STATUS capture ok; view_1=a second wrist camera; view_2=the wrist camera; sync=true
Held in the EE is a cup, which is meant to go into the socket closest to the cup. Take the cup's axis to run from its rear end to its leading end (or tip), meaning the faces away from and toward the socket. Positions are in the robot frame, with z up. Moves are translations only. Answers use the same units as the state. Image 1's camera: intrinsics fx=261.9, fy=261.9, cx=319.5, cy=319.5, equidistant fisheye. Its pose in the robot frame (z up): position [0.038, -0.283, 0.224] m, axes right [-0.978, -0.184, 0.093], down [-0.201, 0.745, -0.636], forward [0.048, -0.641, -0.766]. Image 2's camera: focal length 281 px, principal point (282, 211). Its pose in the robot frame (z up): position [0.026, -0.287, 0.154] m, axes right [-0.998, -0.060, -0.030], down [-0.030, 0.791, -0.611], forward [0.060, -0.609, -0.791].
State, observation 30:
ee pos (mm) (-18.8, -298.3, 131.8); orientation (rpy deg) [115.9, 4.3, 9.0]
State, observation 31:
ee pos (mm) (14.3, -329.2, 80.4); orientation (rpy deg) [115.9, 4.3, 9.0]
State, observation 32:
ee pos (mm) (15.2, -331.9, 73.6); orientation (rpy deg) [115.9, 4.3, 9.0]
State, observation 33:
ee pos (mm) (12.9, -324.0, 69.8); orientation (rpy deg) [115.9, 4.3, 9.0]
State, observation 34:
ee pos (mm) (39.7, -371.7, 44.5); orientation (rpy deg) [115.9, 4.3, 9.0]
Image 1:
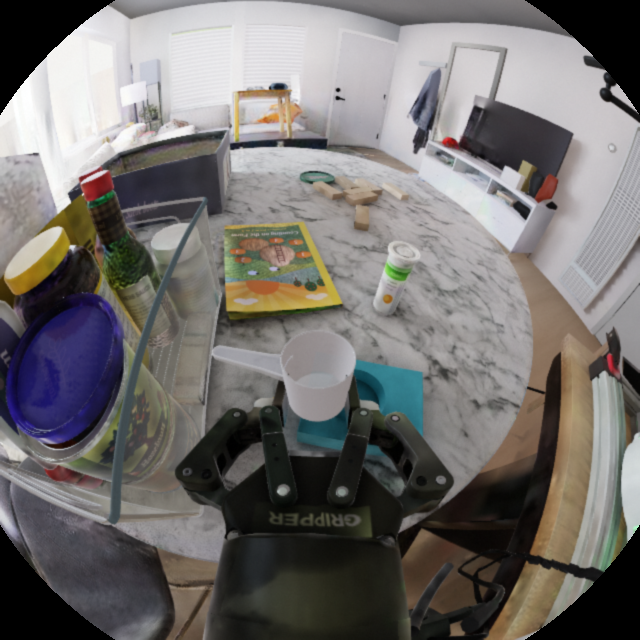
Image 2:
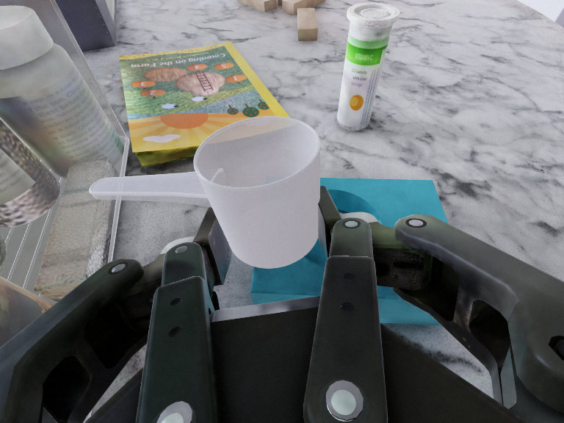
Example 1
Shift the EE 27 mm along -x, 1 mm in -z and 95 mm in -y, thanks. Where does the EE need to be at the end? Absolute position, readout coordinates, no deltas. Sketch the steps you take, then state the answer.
Now at (39.7, -371.7, 44.5)
Move by (-27.0, -95.0, -1.0)
x: 39.7 - 27.0 = 12.7
y: -371.7 - 95.0 = -466.7
z: 44.5 - 1.0 = 43.5
=> (12.7, -466.7, 43.5)
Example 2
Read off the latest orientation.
[115.9, 4.3, 9.0]
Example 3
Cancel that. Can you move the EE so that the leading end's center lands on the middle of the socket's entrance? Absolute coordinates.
(9.3, -381.0, 38.0)
